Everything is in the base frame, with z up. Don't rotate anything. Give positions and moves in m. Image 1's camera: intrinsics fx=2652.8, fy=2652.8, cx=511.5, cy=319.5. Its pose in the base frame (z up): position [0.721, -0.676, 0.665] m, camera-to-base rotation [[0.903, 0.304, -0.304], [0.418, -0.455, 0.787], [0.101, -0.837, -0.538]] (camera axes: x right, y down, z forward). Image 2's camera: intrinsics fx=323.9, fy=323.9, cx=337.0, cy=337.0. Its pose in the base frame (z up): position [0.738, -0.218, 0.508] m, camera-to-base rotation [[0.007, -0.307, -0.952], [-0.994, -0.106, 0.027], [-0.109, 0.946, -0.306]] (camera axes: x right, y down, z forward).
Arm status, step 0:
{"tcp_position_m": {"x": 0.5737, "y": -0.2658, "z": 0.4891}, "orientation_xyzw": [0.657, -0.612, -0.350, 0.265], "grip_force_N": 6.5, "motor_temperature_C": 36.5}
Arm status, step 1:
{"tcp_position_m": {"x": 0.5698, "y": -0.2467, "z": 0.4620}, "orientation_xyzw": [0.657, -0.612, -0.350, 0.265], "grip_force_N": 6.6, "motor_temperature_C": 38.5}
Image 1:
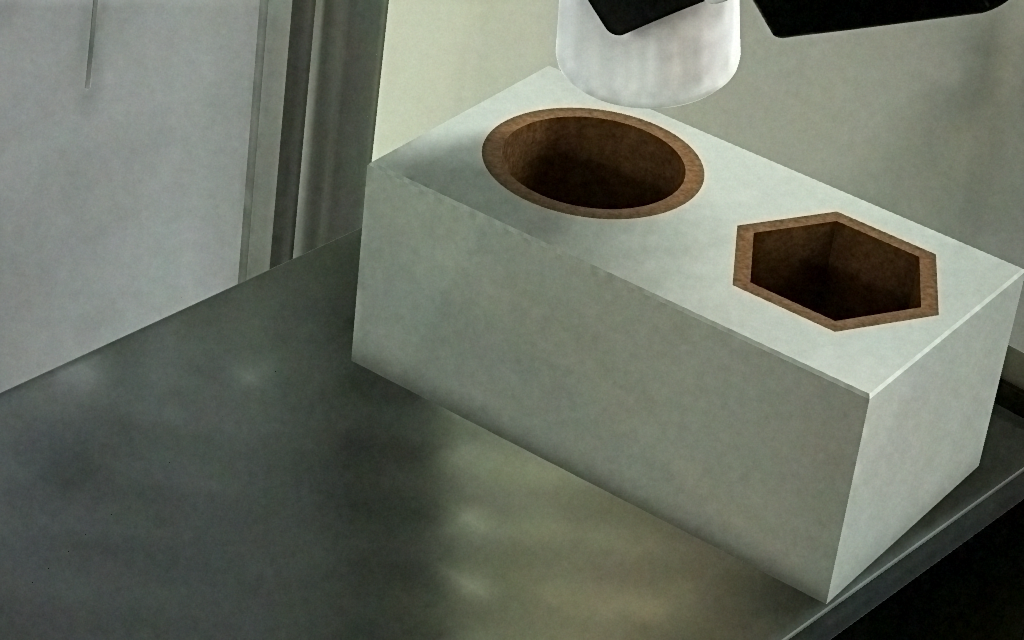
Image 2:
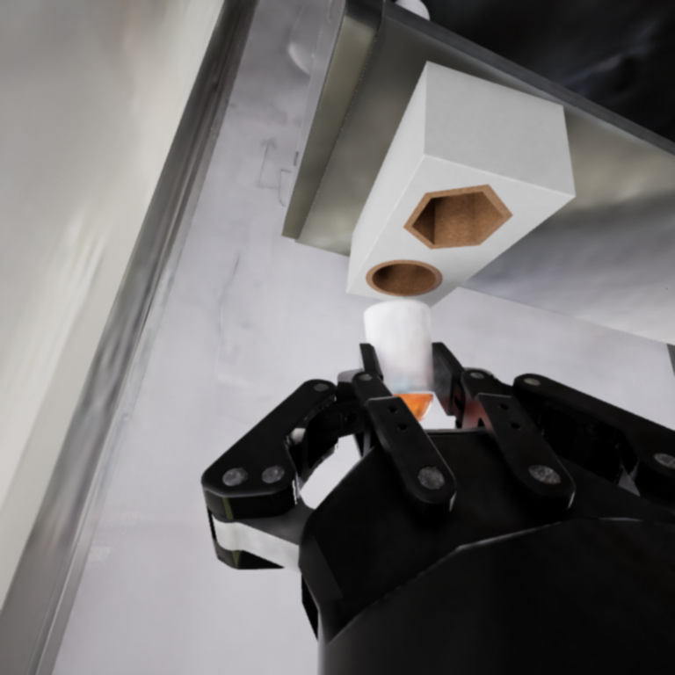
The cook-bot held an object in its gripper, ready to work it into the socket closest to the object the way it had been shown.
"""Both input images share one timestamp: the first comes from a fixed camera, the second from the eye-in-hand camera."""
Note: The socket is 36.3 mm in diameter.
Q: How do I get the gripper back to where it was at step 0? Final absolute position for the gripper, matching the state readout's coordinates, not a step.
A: {"x": 0.5737, "y": -0.2658, "z": 0.4891}
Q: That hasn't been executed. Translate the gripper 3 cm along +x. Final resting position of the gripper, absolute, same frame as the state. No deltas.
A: {"x": 0.5998, "y": -0.2467, "z": 0.4620}
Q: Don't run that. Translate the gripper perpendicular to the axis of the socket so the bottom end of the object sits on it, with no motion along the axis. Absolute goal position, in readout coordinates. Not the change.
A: {"x": 0.5631, "y": -0.2509, "z": 0.4620}
